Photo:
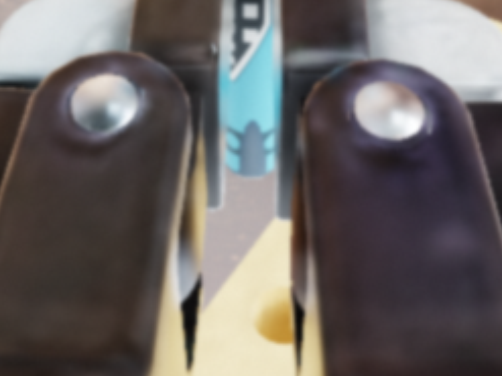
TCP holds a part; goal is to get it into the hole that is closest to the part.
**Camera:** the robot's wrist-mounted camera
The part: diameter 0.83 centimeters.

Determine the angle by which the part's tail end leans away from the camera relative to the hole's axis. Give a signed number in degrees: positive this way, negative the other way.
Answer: -6

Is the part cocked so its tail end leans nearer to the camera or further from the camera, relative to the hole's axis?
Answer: Nearer

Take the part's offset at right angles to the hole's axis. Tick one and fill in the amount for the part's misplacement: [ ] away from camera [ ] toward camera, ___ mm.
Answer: Away from camera, 3.3 mm

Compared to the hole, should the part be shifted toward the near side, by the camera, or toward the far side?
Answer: Toward the near side, 3.3 mm.
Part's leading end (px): [251, 162]
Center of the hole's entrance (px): [283, 314]
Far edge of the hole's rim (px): [283, 286]
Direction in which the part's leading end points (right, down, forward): [0.02, 0.78, 0.63]
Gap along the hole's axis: 29.3 mm
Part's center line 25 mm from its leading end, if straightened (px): [247, 21]
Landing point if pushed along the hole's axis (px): [255, 296]
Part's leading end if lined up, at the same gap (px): [283, 180]
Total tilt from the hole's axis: 6 deg
